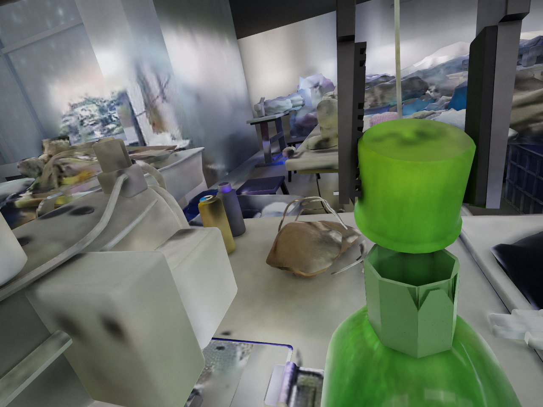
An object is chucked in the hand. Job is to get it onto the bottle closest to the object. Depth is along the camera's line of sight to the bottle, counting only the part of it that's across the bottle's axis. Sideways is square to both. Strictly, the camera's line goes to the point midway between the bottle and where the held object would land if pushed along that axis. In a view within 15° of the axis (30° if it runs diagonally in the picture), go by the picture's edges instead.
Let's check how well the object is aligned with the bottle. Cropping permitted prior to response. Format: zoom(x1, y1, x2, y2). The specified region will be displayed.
zoom(303, 80, 543, 320)
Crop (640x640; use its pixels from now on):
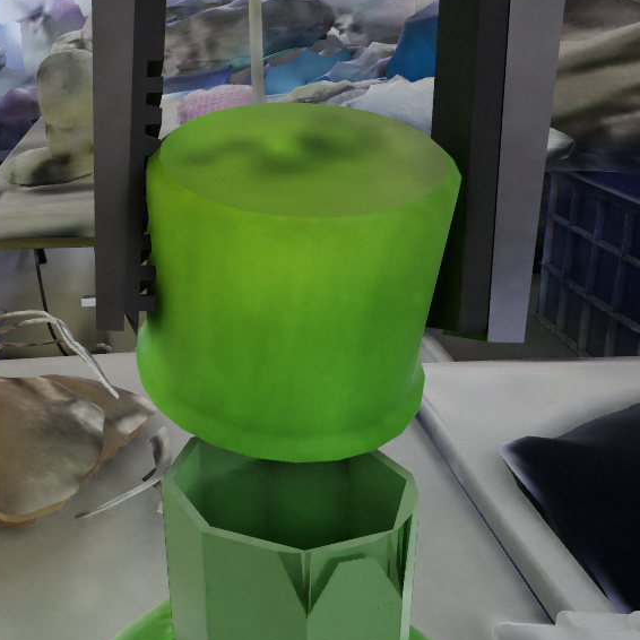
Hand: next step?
Tilt the object's back end 9° left and 15° to the far side, pivoting on its leading end. Move the object 1.6 mm right and 14.6 mm to the near side. Then slide it straight on.
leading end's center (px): [268, 367]
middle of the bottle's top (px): [283, 479]
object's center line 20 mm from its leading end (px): [293, 252]
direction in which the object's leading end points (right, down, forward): [0.14, 0.77, 0.62]
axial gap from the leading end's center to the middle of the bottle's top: 9.2 mm
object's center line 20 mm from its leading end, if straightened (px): [265, 235]
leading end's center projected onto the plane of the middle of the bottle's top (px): [270, 422]
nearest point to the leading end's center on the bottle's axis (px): [282, 418]
